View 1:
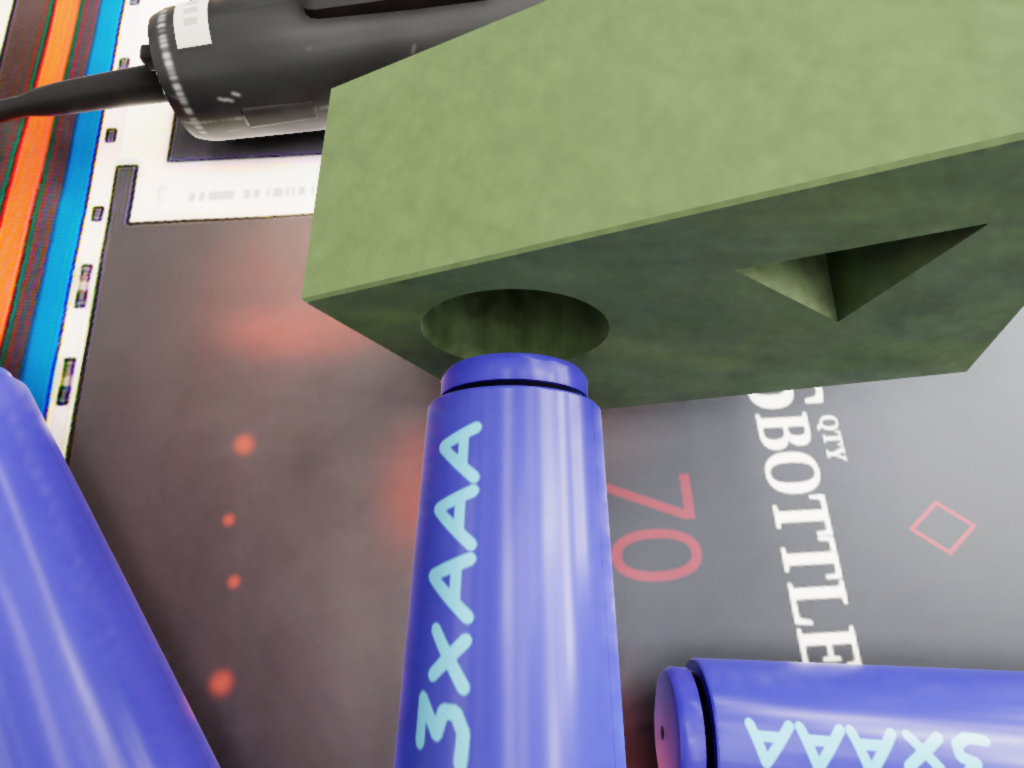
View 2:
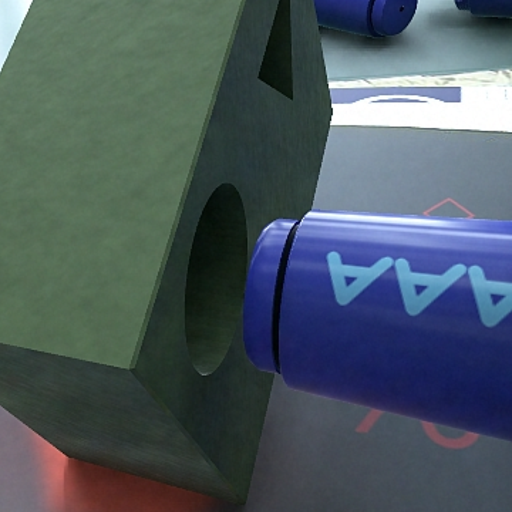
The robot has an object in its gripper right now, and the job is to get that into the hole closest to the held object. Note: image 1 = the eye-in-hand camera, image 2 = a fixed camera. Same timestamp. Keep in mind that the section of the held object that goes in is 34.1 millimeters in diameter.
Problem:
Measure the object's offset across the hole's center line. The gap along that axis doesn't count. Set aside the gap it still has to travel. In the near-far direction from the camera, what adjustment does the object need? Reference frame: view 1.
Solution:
Move it nearer the camera.

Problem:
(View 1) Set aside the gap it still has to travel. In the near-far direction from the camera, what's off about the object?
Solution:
It's too far from the camera.
